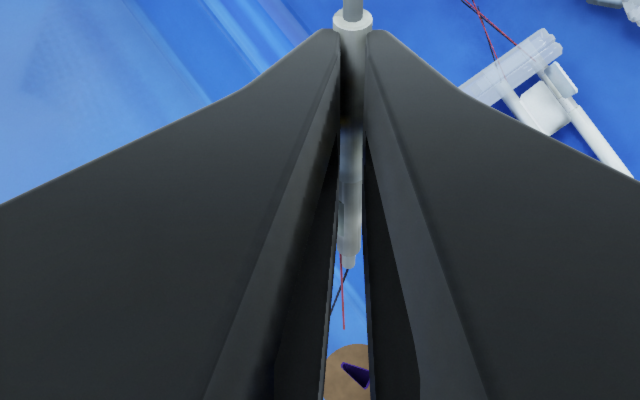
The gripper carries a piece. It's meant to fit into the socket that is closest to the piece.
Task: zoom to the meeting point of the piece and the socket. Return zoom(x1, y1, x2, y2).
zoom(230, 190, 440, 400)
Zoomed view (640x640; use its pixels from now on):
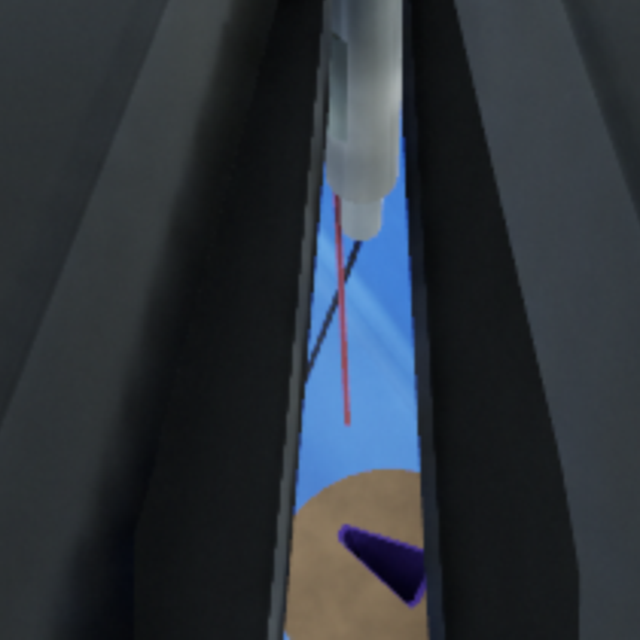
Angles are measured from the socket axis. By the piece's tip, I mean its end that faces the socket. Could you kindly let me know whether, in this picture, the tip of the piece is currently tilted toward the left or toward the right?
The tip is tilted toward the left.
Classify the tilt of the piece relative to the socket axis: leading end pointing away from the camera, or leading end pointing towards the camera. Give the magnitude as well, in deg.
away, 8°
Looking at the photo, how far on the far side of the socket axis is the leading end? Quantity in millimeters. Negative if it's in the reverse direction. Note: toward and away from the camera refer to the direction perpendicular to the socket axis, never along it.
+6.9
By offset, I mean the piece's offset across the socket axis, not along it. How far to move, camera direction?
6.9 mm toward the camera.
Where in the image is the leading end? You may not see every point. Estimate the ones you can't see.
[322, 414]
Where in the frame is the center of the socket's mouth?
[378, 565]
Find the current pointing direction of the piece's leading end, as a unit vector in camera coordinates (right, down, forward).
[0.02, 0.64, 0.77]
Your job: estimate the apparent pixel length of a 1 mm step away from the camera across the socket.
12.4
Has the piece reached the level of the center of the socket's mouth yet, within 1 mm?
no
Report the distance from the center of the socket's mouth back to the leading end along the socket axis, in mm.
9.8 mm
